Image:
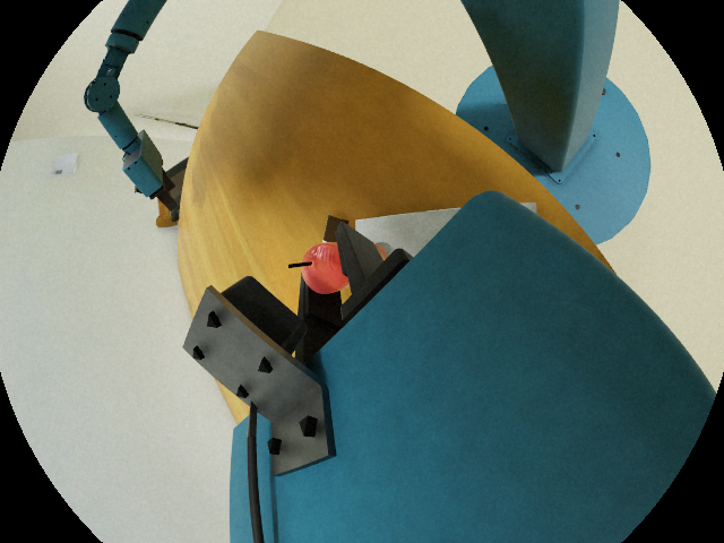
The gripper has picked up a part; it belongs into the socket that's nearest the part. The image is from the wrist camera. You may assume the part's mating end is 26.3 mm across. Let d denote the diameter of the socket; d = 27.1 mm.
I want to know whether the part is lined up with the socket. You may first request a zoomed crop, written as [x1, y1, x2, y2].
[230, 170, 450, 390]
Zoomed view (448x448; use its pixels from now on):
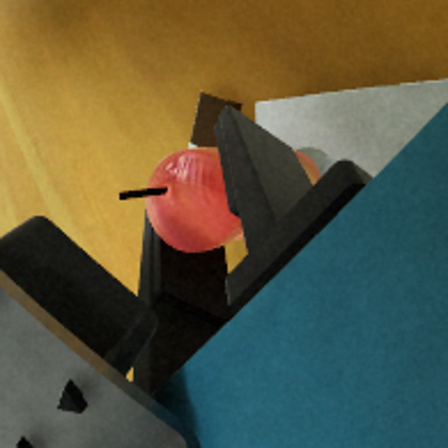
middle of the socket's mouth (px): (308, 183)
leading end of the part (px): (289, 185)
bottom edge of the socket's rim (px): (312, 220)
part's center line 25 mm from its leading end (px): (261, 189)
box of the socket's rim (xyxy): [279, 147, 340, 220]
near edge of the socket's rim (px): (340, 180)
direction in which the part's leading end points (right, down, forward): [0.39, -0.09, 0.92]
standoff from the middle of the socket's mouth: 3 mm
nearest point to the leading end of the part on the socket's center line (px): (303, 184)
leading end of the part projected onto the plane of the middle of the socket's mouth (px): (294, 184)

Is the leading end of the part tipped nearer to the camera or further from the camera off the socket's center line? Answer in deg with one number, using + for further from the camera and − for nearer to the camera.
+15

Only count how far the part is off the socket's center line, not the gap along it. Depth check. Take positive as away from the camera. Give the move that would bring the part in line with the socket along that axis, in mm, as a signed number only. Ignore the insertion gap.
-6

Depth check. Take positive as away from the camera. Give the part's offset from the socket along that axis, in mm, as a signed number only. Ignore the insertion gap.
+6
